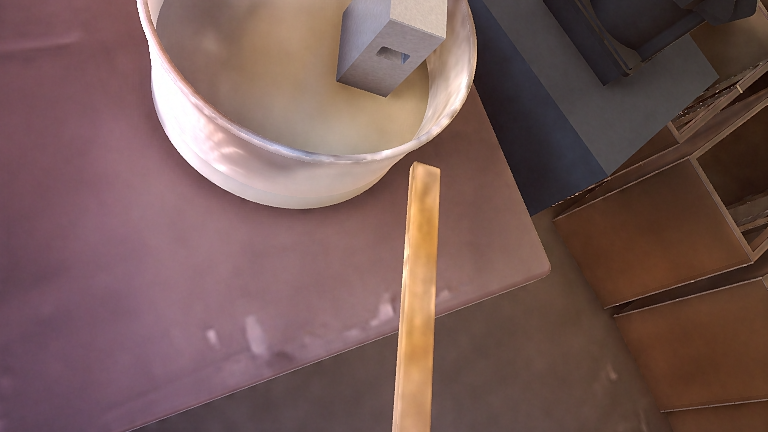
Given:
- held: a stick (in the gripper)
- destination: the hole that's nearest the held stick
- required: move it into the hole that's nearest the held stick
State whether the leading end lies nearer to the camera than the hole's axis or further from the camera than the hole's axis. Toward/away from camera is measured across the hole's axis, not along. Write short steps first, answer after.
Leading end at (425, 168), hole at (392, 55)
Gap along the axis ≈ 50.6 mm
Pushed straight in, it lands at (431, 47)
Its miss has a component of 9.9 px nearer to the camera
Scale that way ≈ 1.53 px/mm
Offset = 9.9 / 1.53 = 6.5 mm
So: nearer

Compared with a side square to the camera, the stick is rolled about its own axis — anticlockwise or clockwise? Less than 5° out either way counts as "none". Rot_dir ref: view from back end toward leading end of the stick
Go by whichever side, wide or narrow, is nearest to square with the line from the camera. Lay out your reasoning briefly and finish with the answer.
Across its leading end, its midline runs from (411, 164) to (438, 172)
Square to the camera, that would run from (410, 167) to (439, 168)
So it's rolled about 22° clockwise
So: clockwise

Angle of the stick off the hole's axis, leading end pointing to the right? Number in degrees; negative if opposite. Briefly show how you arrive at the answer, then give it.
Leading end at (425, 168)
50 mm back along its center line: (418, 290)
If it were straight, that would be at (418, 305)
The difference has a component of 1.7 px to the left
At about 3.12 px/mm, that's 1.7 / 3.12 = 0.5 mm
Its back end leans asin(0.5 / 50) = 1° that way, so its leading end points to the right
So: 1

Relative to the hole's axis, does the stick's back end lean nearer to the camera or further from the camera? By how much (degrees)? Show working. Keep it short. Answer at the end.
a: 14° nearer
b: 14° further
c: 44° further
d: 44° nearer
If it were straight, the stick would be seen about 64° from end-on
It's seen about 50° from end-on
Its back end leans 64 - 50 = 14° nearer to the camera, so its leading end points further from the camera
So: a
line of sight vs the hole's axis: 56°
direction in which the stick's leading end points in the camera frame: [0.07, -0.81, 0.59]
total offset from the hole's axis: 15.7 mm
